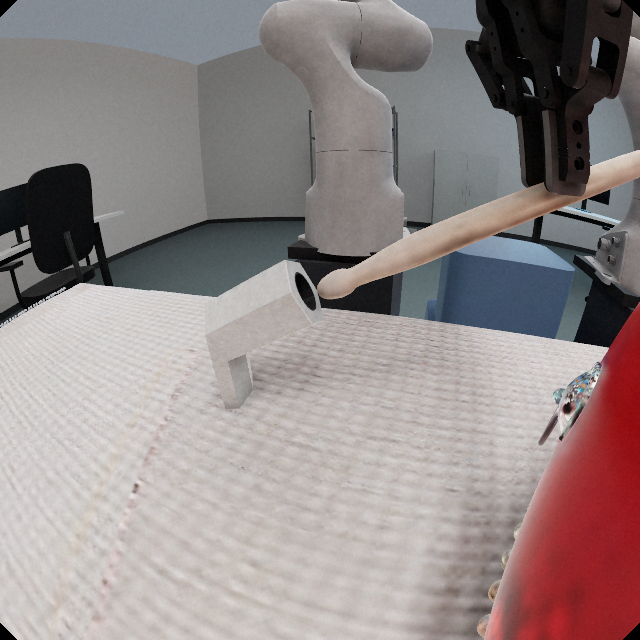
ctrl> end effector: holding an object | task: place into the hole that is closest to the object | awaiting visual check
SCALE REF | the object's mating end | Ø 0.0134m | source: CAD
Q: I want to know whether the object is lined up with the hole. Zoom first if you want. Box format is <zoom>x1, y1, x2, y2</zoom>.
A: <zoom>270, 200, 420, 350</zoom>
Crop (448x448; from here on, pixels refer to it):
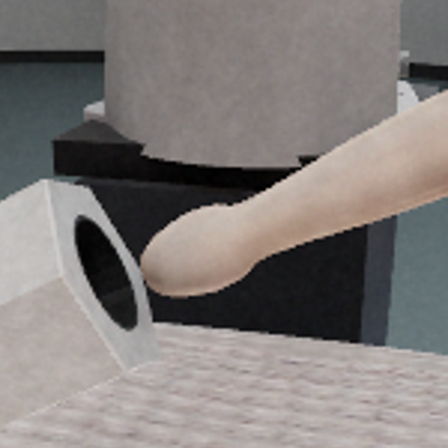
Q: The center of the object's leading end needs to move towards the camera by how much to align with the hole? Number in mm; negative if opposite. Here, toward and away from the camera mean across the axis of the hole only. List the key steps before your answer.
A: Leading end at (144, 276), hole at (106, 272)
Gap along the axis ≈ 5.2 mm
Pushed straight in, it lands at (116, 289)
Its miss has a component of 1.4 px away from the camera
Scale that way ≈ 1.92 px/mm
Offset = 1.4 / 1.92 = 0.7 mm
Answer: +0.7
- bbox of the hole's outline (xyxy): [75, 219, 135, 326]
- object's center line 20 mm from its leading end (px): (259, 226)
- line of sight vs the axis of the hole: 72°
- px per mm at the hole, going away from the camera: 1.9
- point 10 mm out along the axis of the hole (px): (161, 246)
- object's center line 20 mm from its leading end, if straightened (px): (258, 224)
